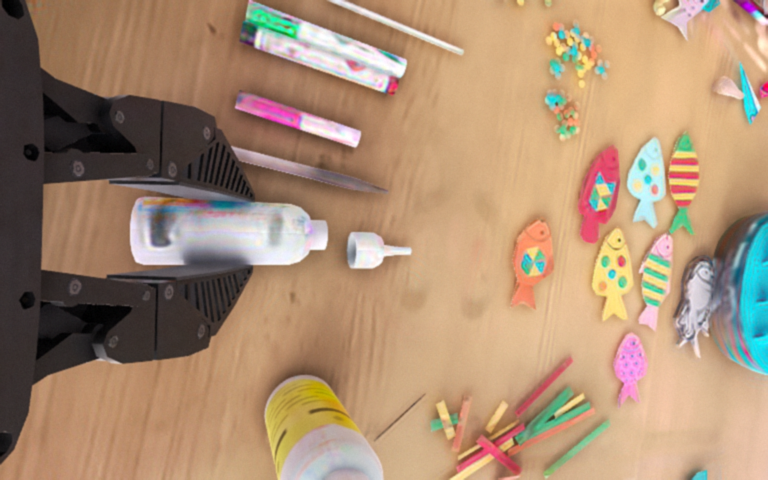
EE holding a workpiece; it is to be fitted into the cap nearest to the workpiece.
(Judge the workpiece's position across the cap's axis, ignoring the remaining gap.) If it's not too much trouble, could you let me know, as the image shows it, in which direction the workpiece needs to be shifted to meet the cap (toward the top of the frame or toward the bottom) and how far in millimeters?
Toward the bottom of the frame, 7.7 mm
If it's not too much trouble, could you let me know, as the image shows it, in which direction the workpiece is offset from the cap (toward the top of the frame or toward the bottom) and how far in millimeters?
Toward the top of the frame, 7.7 mm
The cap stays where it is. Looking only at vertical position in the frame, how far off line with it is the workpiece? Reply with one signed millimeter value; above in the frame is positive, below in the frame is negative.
+7.7 mm
